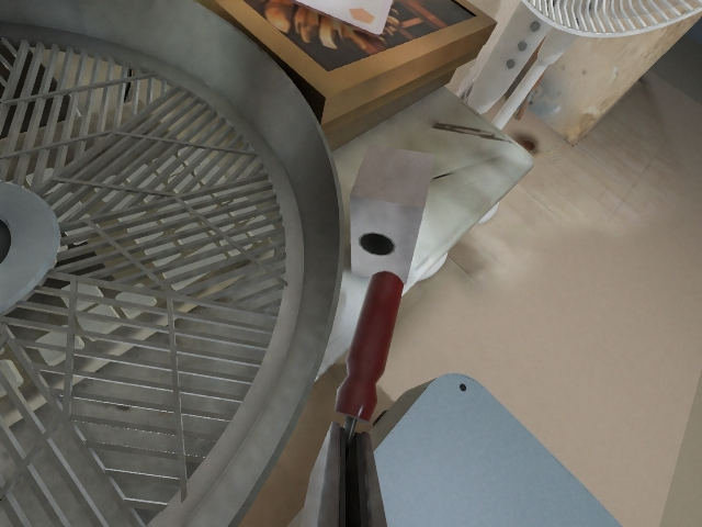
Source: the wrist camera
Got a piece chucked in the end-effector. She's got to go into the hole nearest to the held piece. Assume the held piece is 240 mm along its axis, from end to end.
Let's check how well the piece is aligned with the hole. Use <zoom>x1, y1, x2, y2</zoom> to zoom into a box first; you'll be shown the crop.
<zoom>290, 230, 510, 450</zoom>
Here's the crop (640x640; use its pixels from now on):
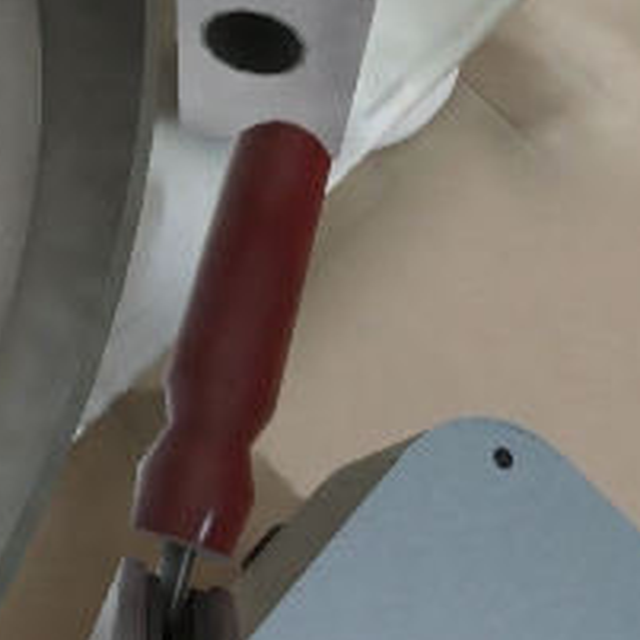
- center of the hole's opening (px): [252, 44]
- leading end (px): [286, 137]
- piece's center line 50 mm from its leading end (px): [226, 371]
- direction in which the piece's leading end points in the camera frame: [0.27, -0.82, 0.50]
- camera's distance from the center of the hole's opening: 21.2 cm
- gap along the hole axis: 19.1 mm
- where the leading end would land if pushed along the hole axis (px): [303, 64]
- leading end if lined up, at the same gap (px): [232, 116]
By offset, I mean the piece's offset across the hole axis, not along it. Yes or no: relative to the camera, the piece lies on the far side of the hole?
Yes
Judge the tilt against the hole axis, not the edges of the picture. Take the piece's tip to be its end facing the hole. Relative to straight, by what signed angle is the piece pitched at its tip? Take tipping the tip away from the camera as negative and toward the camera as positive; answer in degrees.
+2°
